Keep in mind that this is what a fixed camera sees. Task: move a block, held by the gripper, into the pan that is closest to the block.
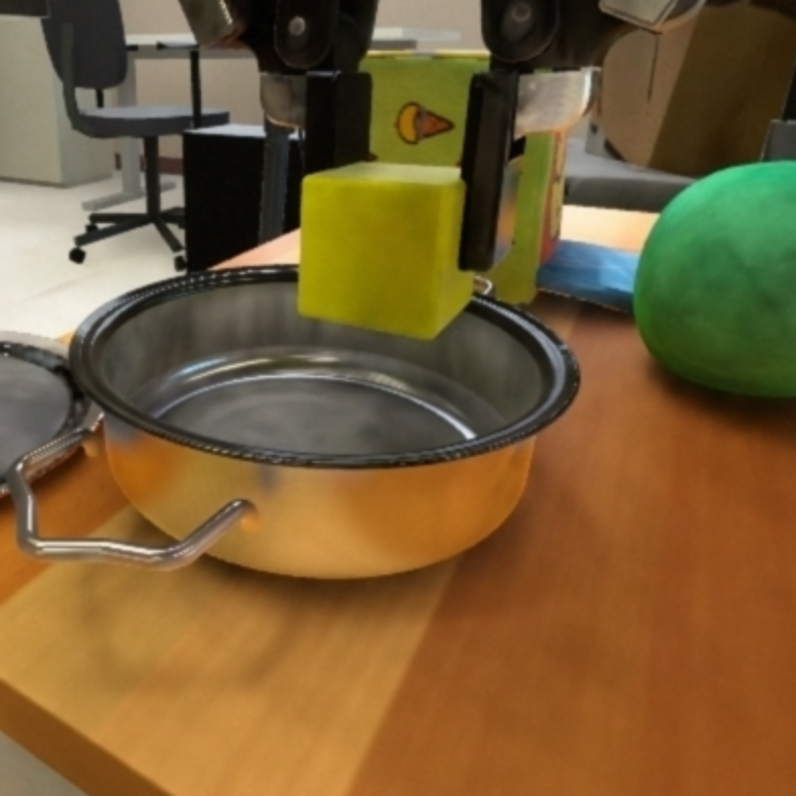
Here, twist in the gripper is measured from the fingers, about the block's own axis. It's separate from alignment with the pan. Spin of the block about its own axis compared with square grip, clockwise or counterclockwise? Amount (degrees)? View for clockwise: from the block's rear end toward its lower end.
1° clockwise
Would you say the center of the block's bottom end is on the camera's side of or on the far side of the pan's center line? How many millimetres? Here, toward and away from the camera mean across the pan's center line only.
10 mm to the far side
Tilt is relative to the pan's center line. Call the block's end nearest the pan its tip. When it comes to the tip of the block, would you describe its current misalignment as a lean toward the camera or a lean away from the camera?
Toward
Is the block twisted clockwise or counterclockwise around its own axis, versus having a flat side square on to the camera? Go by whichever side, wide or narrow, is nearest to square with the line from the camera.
Clockwise
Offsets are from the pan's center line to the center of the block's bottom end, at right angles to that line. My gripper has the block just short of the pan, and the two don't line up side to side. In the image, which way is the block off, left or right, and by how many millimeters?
Right, 15 mm
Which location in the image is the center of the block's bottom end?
(385, 309)
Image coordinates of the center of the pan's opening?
(312, 332)
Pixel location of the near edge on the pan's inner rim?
(288, 455)
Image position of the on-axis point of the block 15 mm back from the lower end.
(391, 242)
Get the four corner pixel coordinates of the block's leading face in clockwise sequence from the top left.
(294, 316), (349, 283), (472, 303), (432, 343)
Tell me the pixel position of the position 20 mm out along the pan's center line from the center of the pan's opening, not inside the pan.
(316, 238)
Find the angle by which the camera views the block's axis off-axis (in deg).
72
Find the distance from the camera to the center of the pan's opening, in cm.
14.6 cm
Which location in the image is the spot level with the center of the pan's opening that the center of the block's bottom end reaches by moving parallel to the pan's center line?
(385, 319)
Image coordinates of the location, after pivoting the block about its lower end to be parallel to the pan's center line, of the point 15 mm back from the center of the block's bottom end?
(391, 242)
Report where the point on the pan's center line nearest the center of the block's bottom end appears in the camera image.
(313, 321)
